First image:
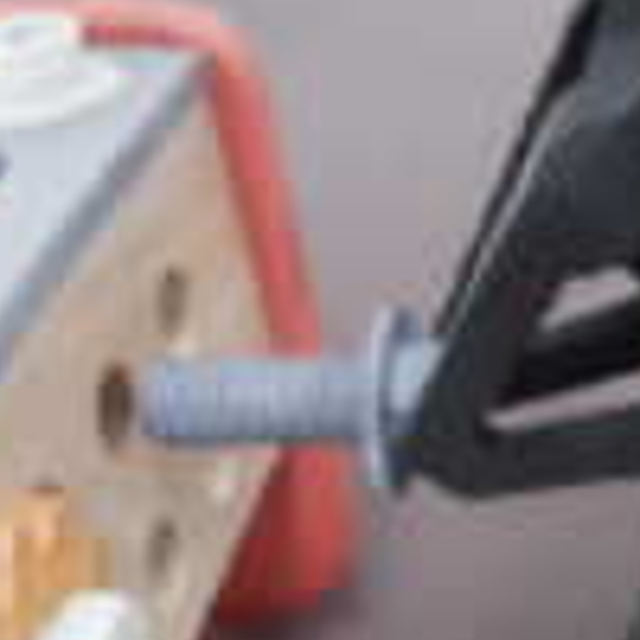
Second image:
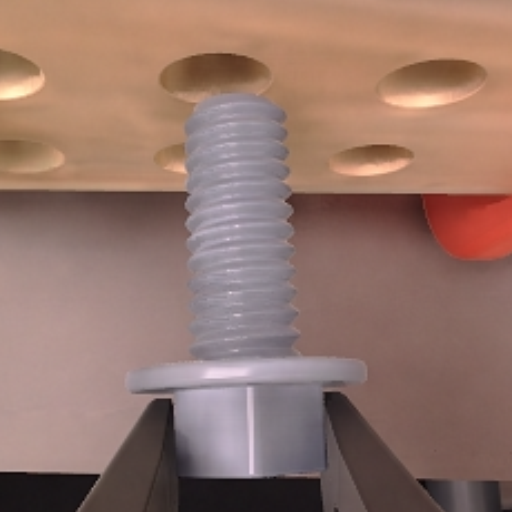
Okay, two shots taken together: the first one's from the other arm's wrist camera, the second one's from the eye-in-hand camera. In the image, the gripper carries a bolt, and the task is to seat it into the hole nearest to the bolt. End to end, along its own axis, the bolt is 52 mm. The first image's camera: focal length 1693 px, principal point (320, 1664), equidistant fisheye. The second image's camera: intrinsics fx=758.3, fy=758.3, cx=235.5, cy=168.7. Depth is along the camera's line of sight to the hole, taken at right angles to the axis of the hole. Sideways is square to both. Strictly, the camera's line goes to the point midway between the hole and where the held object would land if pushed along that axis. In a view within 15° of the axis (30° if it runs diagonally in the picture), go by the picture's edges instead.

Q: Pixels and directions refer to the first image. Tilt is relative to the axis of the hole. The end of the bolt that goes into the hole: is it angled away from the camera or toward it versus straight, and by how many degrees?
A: Toward the camera, 2°
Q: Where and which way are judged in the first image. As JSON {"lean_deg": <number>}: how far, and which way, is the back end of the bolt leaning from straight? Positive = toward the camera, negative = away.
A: {"lean_deg": -2}
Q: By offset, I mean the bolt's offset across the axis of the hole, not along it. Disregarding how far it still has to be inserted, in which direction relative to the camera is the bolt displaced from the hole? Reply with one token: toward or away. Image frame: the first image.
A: away
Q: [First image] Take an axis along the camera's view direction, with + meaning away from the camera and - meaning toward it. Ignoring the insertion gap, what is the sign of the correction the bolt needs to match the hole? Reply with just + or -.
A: -
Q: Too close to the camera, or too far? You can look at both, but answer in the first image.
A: Too far.
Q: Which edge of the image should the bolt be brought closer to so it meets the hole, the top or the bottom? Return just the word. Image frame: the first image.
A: bottom
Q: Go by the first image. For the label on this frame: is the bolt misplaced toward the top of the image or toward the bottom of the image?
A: Top
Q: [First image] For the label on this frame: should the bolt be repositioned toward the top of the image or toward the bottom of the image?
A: Bottom
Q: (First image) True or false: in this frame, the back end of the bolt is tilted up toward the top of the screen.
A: False
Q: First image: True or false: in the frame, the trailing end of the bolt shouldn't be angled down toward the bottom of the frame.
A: True
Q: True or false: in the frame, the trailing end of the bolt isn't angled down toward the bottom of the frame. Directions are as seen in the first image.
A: False
